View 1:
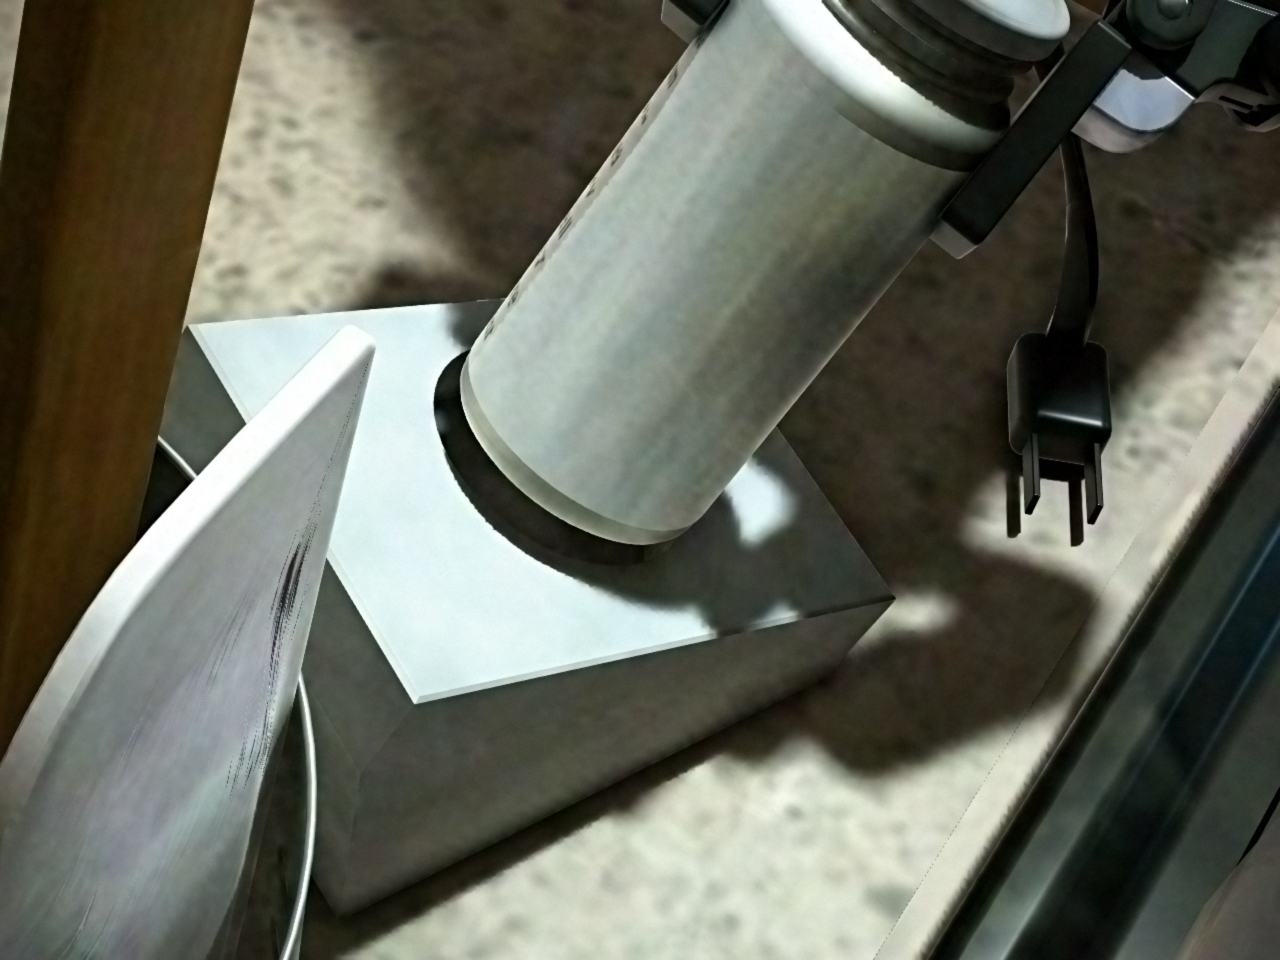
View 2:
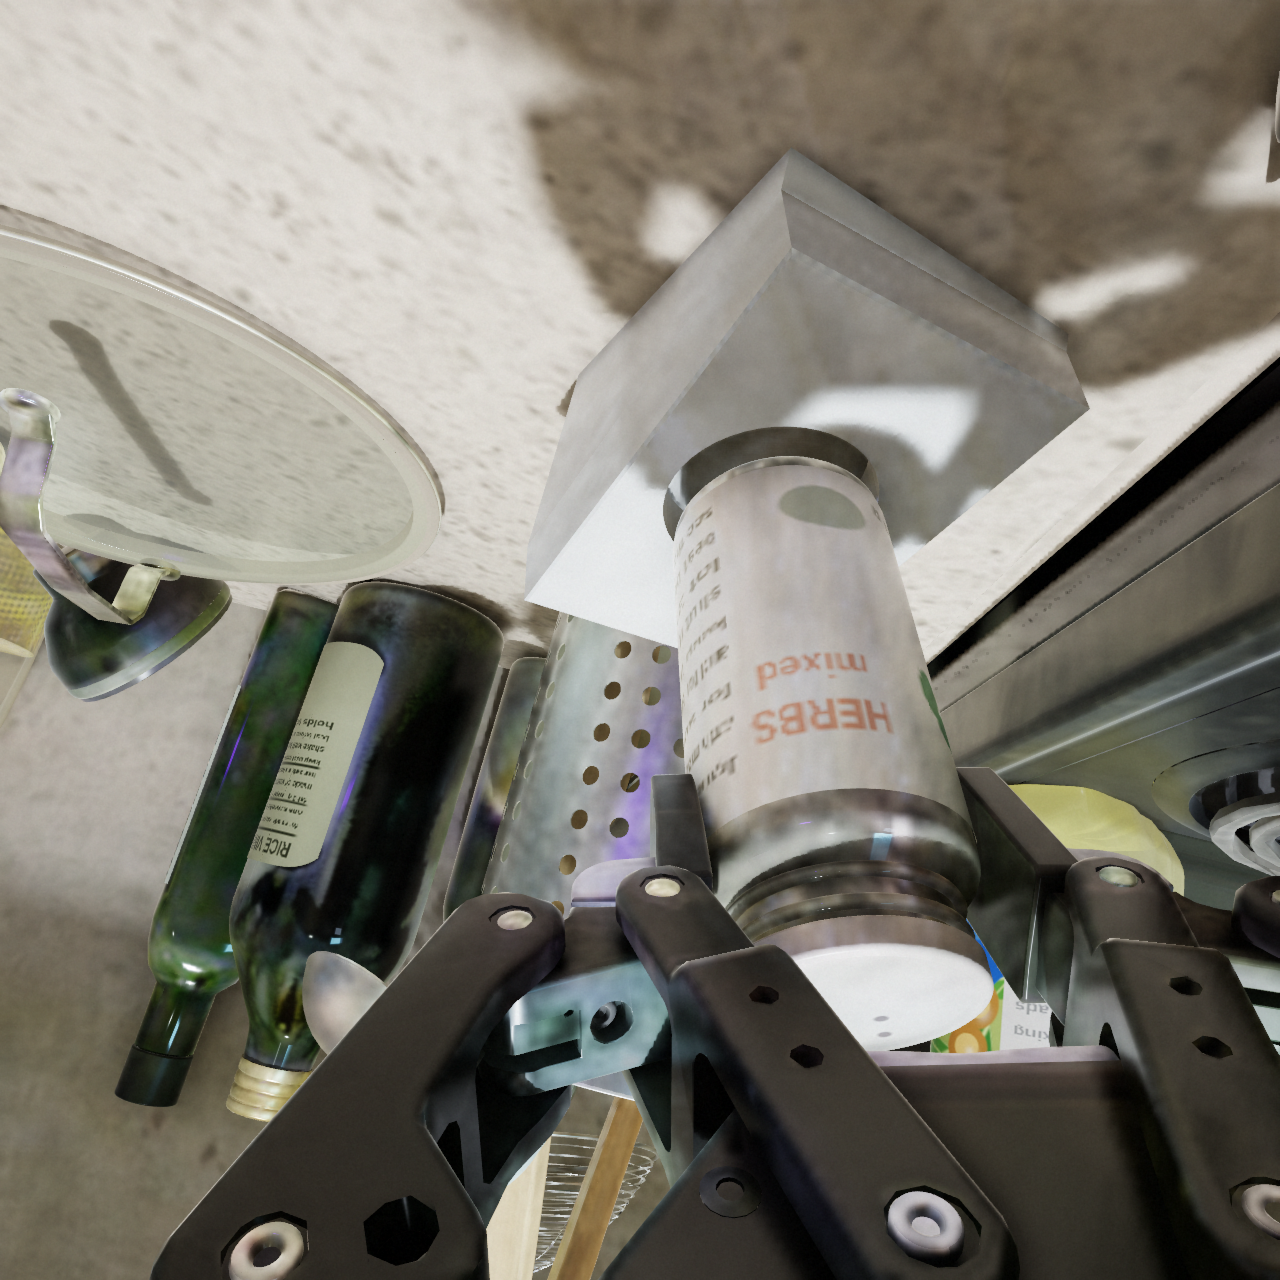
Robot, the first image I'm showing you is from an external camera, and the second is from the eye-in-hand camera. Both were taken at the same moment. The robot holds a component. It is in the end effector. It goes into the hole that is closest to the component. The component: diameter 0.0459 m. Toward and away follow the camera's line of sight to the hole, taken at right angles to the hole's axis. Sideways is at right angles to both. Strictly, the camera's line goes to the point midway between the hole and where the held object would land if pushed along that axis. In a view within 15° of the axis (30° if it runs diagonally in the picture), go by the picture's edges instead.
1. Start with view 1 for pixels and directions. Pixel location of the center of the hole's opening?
(561,451)

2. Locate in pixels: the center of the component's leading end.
(571,451)

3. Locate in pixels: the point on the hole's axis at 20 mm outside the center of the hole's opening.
(622,371)

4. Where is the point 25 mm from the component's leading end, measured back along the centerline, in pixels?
(655,341)

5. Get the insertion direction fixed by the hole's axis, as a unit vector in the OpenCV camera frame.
[-0.50, 0.63, 0.59]

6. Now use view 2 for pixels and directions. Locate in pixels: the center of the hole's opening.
(770,507)

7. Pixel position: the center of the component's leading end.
(776,532)

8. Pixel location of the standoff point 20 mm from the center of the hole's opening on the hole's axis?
(779,578)

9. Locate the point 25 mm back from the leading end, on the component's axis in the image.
(789,614)

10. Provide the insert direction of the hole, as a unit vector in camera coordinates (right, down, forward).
[-0.02, -0.82, 0.58]

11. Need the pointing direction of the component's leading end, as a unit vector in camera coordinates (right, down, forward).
[-0.02, -0.74, 0.67]

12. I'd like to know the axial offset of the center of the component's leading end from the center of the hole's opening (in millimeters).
4.0 mm

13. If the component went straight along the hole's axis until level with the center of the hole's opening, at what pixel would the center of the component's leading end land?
(774,518)

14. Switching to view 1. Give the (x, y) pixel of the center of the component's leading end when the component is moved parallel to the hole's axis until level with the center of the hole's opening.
(559,467)

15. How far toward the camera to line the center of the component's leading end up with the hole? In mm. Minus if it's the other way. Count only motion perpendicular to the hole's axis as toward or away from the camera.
-3.6

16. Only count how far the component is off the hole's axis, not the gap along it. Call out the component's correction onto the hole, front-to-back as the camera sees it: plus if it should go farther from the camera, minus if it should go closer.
+3.6 mm

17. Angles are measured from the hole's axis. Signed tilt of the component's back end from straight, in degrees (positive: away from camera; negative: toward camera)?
+7.2°

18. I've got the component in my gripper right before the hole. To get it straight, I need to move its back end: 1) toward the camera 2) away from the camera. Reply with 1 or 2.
1

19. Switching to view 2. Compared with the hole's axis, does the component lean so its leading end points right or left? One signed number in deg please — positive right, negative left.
-1.4
